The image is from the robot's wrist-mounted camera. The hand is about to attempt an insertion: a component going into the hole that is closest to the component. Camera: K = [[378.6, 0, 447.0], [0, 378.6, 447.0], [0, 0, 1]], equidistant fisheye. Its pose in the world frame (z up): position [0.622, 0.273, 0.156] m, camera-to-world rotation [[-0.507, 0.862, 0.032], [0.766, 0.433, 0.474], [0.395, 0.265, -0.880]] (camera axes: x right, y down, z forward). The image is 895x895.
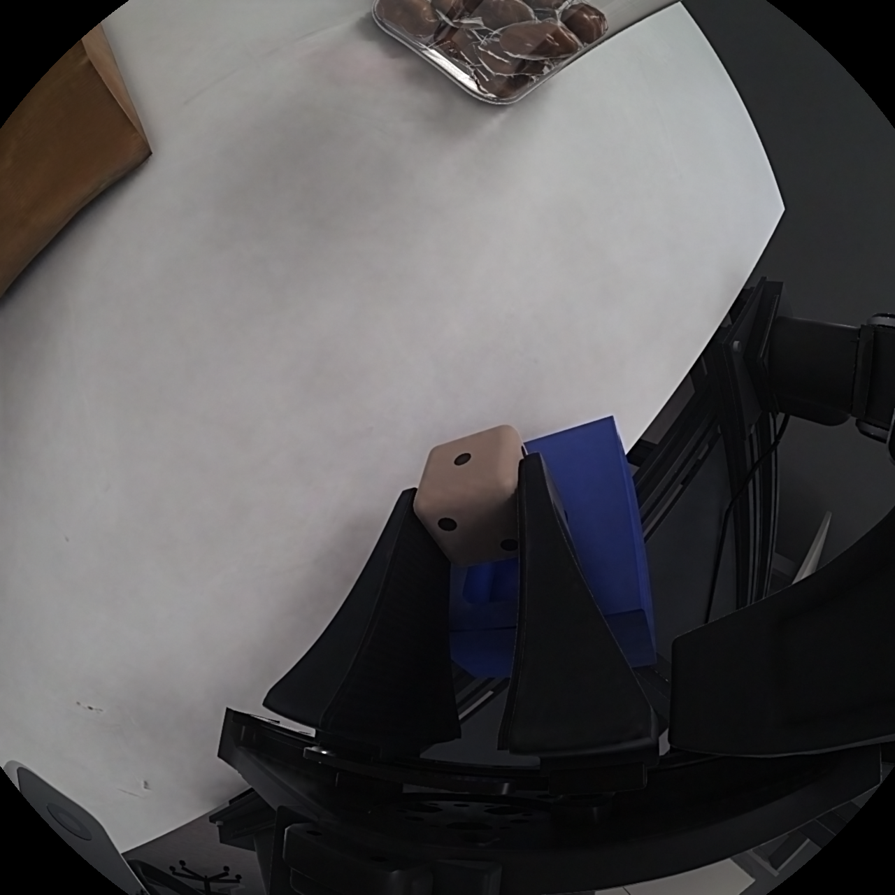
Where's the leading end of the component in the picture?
[501, 529]
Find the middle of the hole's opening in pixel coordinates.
[516, 554]
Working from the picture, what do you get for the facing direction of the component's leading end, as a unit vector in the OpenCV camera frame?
[0.44, 0.77, 0.47]
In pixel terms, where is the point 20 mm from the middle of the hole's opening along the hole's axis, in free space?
[490, 515]
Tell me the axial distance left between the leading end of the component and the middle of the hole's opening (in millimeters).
10
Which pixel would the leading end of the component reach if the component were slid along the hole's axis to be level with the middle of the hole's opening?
[513, 548]
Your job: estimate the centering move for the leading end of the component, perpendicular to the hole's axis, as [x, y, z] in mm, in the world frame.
[0.9, -0.4, 3.0]
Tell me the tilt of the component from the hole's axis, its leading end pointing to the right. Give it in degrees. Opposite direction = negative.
-3
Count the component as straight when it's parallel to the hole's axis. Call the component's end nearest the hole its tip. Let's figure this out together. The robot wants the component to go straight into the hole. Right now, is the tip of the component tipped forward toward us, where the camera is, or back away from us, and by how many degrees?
Back away from us, 2 degrees.
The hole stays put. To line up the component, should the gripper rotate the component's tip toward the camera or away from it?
Rotate the tip 2° toward the camera.
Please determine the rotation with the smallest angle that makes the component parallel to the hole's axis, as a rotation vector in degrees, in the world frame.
[2, -1, 3]
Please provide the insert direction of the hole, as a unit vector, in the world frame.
[0.41, 0.91, 0.00]
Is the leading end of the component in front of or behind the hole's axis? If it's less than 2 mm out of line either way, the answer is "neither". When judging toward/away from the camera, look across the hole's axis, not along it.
Behind
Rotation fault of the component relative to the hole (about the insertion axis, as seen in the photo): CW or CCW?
CCW
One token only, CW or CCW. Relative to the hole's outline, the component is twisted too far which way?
CCW
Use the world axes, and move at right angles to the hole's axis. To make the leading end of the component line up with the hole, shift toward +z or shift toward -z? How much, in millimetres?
3 mm +z
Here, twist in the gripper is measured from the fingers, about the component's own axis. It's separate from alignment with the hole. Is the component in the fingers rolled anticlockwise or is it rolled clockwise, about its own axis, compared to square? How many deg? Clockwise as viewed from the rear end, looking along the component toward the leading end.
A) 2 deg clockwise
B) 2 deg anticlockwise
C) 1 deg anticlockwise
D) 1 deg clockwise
B
